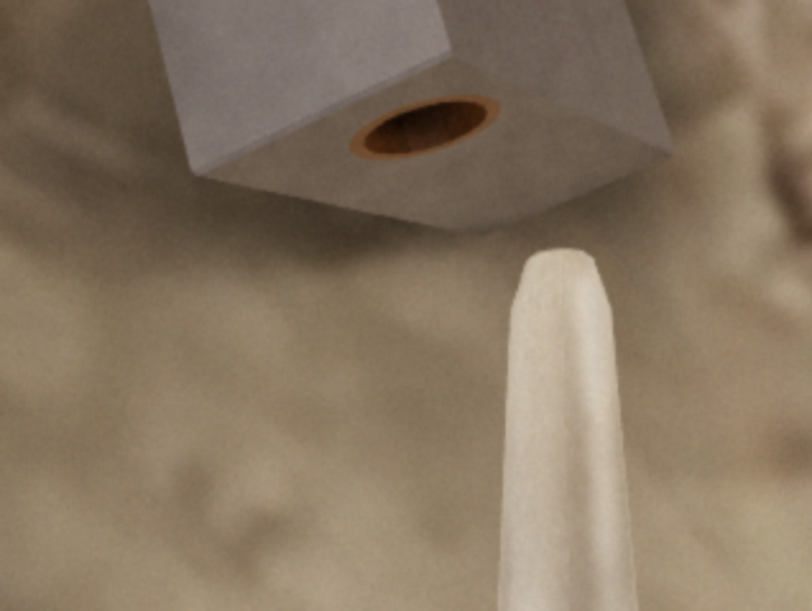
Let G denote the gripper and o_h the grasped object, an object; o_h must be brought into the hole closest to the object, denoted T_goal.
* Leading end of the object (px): [559, 254]
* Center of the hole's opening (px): [426, 128]
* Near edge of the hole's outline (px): [417, 107]
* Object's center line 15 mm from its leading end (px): [562, 414]
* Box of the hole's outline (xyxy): [364, 101, 486, 154]
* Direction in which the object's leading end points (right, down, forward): [-0.05, -0.96, 0.28]
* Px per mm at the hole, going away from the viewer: 3.5
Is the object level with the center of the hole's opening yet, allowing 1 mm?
No
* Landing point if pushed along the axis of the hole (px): [511, 98]
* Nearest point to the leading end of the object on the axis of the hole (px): [472, 285]
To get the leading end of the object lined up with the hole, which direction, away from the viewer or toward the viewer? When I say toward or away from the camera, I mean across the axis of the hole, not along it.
Away
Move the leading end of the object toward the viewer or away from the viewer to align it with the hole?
Away
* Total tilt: 16 degrees
